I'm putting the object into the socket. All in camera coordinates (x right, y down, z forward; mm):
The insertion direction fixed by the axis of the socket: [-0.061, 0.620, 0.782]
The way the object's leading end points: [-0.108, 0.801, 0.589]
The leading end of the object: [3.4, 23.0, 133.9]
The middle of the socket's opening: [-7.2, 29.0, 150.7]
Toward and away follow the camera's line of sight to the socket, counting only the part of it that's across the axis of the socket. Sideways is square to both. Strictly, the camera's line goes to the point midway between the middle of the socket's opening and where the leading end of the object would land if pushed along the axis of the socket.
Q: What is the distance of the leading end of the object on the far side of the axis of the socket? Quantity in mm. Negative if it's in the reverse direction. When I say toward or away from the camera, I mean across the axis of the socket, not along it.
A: -5
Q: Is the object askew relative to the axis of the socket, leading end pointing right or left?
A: left
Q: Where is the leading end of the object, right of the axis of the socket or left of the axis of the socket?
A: right
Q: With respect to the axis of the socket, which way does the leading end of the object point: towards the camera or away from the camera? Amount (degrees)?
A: 15.4 degrees towards
